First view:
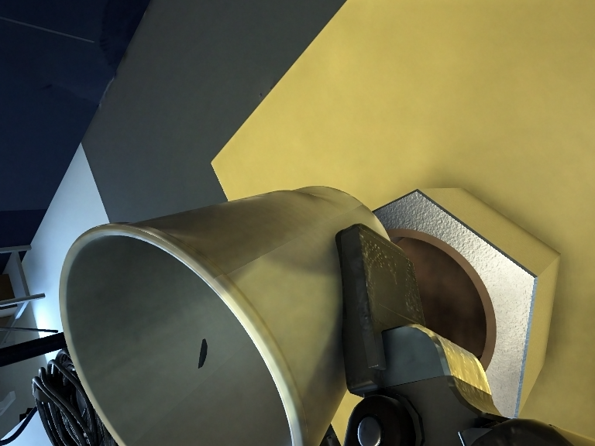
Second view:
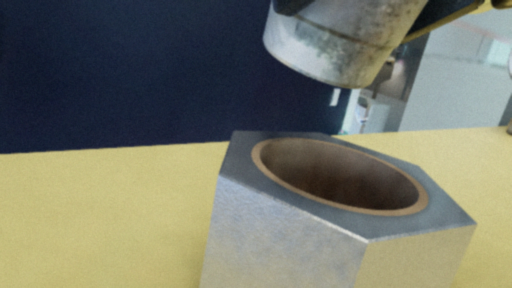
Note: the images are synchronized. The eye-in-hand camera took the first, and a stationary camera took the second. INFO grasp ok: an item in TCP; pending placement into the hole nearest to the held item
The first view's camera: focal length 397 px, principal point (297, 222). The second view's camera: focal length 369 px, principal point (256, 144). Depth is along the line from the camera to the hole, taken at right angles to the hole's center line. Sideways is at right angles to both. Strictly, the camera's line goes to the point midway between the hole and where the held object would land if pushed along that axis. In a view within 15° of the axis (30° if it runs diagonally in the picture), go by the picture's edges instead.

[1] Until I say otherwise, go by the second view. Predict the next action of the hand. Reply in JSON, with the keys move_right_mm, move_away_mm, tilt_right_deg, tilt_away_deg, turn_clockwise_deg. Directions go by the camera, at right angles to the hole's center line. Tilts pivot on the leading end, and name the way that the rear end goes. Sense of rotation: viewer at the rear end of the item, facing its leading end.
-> {"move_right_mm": 18.5, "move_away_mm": -22.9, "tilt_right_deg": -11, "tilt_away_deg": 10, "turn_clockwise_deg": 0}
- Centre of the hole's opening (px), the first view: (404, 313)
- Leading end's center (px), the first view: (327, 255)
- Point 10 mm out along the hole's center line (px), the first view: (393, 320)
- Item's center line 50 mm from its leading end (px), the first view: (232, 330)
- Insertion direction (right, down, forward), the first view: [0.64, -0.07, 0.76]
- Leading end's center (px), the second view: (315, 62)
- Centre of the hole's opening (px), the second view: (336, 168)
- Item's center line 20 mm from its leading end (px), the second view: (335, 15)
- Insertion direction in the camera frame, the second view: [-0.18, 0.93, 0.32]
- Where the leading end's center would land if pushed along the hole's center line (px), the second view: (296, 141)
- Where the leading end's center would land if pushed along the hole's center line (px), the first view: (378, 243)
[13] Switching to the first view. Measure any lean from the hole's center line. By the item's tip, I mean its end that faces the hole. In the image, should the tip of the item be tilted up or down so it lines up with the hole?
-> down
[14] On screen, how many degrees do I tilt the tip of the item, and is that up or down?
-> 15°, down
